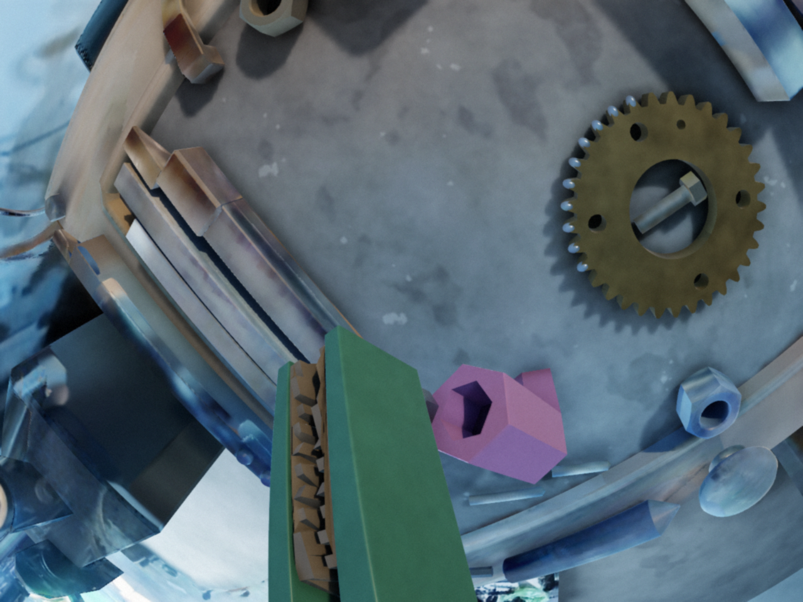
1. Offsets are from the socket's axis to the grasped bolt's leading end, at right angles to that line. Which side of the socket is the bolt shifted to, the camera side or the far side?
The far side, 5.5 mm.
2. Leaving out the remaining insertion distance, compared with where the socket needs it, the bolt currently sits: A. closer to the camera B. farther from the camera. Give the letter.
B
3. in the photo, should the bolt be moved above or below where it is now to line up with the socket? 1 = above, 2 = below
1
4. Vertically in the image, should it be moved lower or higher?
Higher
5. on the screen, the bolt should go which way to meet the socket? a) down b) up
b
